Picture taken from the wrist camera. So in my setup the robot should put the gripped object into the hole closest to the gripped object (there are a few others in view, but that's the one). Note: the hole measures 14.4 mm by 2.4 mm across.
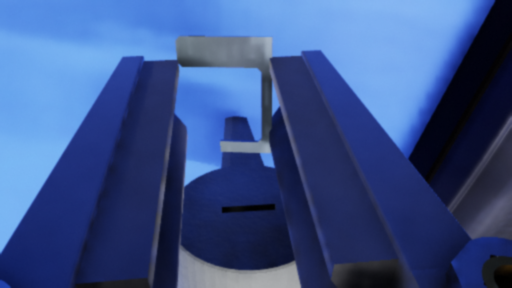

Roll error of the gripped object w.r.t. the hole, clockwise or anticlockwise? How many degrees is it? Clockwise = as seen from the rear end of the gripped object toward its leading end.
11° clockwise

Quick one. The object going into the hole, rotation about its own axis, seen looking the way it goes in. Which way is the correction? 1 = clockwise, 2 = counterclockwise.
2

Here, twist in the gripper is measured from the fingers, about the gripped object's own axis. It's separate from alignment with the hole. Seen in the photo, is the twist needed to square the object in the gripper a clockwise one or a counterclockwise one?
It's a counterclockwise twist.

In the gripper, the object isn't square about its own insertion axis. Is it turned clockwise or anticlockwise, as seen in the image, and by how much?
clockwise, 11°

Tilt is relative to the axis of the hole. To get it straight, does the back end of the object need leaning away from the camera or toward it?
Toward the camera

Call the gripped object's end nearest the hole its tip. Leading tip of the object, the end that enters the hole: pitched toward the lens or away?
Toward the lens

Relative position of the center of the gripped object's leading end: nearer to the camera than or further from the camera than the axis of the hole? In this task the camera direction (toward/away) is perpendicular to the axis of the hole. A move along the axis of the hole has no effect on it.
Further

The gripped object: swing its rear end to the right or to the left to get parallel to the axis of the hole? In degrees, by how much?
1° right

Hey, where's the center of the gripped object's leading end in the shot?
(246, 151)

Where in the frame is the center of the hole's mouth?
(249, 208)

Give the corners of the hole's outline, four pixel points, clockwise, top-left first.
(221, 207), (275, 203), (276, 209), (222, 212)

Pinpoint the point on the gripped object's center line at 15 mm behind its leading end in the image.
(244, 96)

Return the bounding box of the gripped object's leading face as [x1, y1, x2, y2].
[220, 149, 271, 153]

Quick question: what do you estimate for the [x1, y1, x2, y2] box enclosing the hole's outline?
[221, 203, 276, 212]

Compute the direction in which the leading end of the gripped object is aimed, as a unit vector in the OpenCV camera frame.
[0.01, 0.89, 0.45]

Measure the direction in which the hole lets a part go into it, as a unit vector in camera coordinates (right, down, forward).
[-0.01, 0.86, 0.51]

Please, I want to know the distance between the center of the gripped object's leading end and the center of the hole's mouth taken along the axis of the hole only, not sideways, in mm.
14.8

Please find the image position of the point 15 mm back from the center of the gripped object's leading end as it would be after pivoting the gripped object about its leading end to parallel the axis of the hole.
(246, 97)

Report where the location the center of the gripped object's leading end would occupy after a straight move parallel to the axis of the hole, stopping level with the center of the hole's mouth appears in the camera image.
(246, 197)
